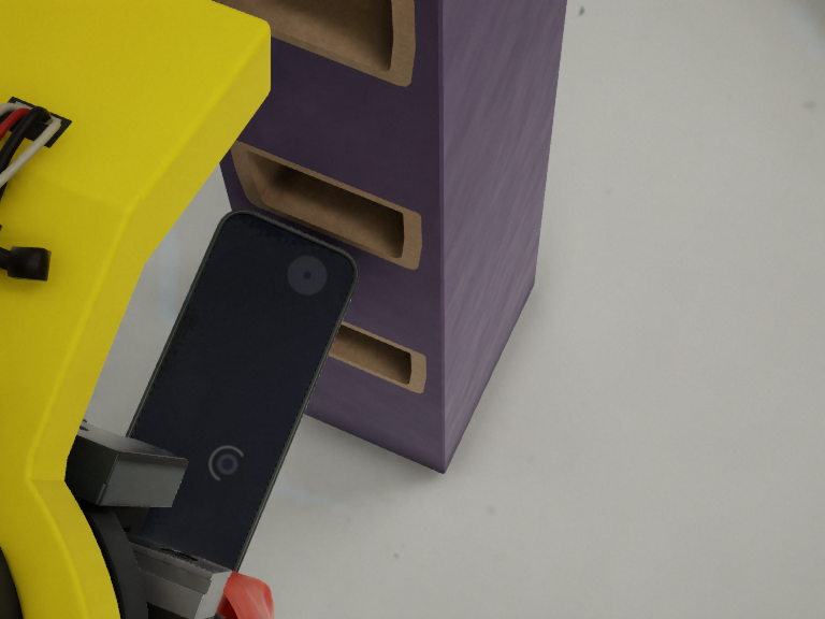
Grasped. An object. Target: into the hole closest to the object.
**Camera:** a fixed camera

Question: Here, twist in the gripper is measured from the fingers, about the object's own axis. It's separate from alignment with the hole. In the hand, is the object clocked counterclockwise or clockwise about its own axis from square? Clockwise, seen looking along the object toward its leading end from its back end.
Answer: Clockwise

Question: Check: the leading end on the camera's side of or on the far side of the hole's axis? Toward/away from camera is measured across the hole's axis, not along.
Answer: Far side

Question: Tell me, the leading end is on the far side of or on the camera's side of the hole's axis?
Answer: Far side

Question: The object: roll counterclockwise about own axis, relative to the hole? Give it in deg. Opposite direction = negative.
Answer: -16

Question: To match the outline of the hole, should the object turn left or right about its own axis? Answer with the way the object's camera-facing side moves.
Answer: Left

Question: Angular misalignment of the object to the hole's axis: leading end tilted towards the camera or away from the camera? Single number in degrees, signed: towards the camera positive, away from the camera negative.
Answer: +8

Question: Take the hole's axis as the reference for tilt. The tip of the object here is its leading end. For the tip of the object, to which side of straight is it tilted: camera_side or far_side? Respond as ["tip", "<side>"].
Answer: ["tip", "camera_side"]

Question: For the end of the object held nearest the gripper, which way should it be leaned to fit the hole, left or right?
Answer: left

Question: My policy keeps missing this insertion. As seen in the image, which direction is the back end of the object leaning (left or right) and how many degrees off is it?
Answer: Right, 5 degrees

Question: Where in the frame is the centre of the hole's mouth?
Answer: x=327, y=207

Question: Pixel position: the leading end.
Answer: x=293, y=238

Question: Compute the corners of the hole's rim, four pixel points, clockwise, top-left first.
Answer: x=246, y=149, x=403, y=213, x=405, y=262, x=258, y=202

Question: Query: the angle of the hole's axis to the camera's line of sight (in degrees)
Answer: 67°

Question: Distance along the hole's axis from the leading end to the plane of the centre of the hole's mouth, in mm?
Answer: 4.2 mm

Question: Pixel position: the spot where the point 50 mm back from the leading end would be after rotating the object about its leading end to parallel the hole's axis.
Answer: x=167, y=470

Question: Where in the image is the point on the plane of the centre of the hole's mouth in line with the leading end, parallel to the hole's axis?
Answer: x=303, y=220
